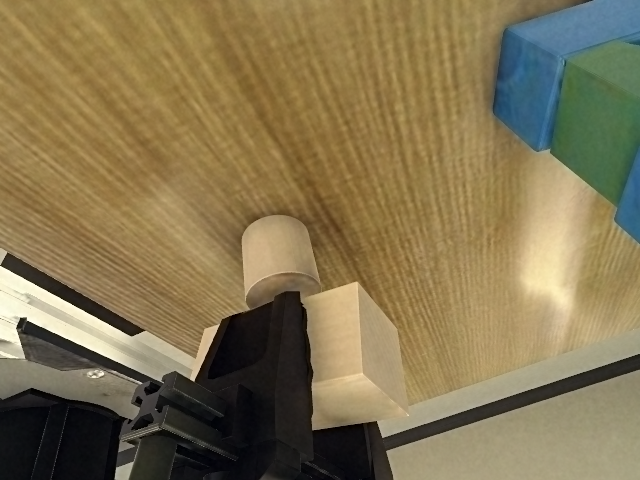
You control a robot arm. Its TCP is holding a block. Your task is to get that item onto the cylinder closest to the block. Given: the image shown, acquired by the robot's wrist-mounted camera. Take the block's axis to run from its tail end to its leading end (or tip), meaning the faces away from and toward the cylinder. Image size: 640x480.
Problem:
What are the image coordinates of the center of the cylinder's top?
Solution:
[284, 297]

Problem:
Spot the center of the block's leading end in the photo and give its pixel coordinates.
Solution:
[298, 328]

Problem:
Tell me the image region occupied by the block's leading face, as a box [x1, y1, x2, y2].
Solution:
[204, 279, 397, 363]

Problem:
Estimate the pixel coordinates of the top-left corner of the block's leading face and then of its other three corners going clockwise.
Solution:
[204, 328], [359, 279], [397, 328], [254, 363]

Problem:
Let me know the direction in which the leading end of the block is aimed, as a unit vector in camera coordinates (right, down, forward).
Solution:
[0.05, -0.71, 0.71]

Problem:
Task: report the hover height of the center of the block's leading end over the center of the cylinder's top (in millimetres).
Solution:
14.0 mm

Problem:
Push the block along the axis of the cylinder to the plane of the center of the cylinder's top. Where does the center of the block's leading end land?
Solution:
[293, 295]

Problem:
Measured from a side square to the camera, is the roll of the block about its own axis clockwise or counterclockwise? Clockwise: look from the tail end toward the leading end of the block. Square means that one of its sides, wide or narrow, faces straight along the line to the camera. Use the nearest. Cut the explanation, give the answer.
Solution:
Counterclockwise

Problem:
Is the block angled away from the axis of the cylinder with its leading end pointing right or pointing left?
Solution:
Right

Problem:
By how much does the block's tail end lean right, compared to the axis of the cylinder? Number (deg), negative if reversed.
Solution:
-14

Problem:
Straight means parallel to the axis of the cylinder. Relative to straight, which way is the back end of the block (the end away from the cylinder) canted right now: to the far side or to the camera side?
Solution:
Camera side

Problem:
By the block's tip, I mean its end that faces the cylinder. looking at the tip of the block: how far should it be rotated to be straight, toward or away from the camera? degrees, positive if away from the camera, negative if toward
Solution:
-2°
